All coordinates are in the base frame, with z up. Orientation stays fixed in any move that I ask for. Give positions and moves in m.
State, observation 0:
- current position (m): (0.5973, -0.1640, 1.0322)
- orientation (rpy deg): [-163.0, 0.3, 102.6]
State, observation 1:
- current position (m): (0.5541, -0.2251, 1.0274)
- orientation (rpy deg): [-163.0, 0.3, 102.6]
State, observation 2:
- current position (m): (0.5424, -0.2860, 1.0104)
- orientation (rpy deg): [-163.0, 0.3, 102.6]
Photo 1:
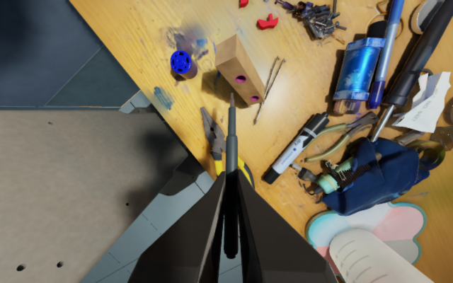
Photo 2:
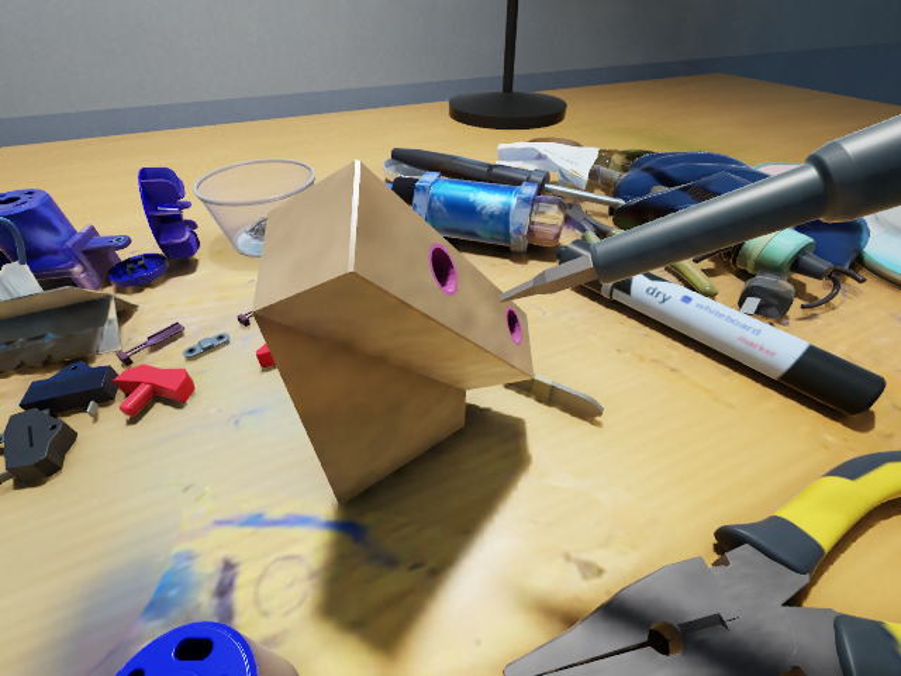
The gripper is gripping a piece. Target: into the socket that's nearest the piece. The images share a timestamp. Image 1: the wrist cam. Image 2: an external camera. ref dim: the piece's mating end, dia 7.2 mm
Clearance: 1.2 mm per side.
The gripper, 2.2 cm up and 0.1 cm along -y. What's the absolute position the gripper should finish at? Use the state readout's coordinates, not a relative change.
(0.5424, -0.2870, 1.0324)
